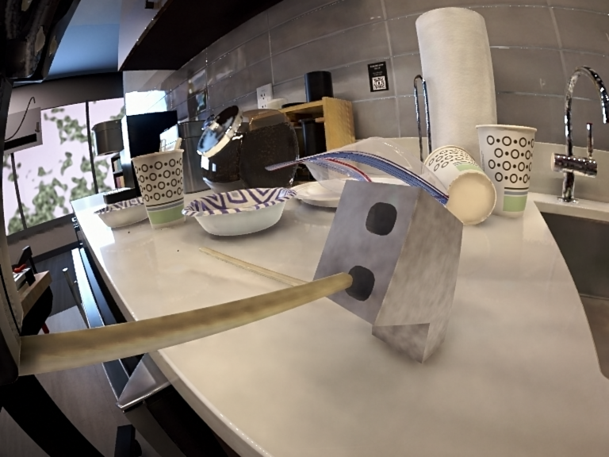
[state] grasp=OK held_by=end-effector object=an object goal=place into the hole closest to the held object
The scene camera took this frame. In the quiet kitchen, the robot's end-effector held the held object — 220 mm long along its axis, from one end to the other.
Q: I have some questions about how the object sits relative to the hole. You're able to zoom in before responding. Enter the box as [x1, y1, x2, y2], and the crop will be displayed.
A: [260, 230, 400, 370]
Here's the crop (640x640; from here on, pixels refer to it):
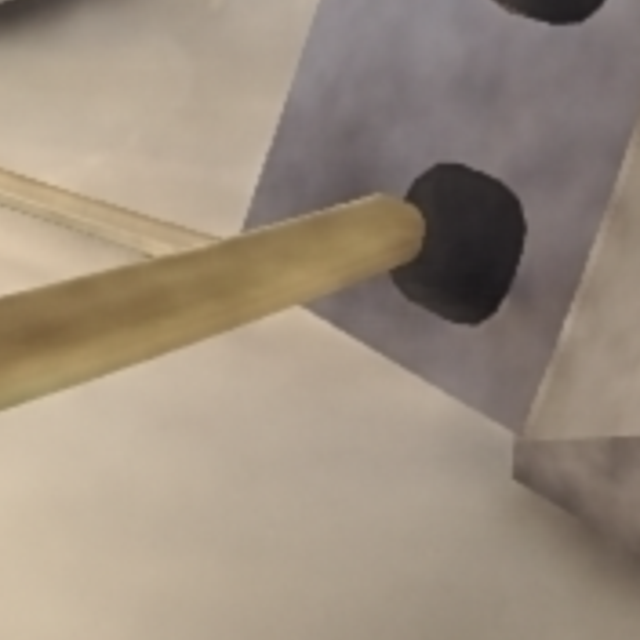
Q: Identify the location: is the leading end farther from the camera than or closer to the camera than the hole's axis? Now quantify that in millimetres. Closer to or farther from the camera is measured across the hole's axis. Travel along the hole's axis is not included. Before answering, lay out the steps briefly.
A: Leading end at (392, 228), hole at (453, 244)
Gap along the axis ≈ 2.4 mm
Pushed straight in, it lands at (415, 232)
Its miss has a component of 39.7 px farther from the camera
Scale that way ≈ 11.18 px/mm
Offset = 39.7 / 11.18 = 3.6 mm
Final answer: 3.6 mm farther
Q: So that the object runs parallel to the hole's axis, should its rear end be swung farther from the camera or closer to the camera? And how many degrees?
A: 11° farther
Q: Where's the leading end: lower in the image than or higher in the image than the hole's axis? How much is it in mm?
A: 0.4 mm higher
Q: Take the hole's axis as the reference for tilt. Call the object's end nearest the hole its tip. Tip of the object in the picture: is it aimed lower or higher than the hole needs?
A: higher
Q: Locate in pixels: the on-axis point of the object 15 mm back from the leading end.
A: (253, 273)
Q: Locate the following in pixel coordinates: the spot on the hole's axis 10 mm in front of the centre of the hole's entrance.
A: (351, 226)
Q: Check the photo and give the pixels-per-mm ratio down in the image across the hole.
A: 14.9
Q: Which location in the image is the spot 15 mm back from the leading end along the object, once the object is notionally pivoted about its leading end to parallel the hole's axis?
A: (225, 196)
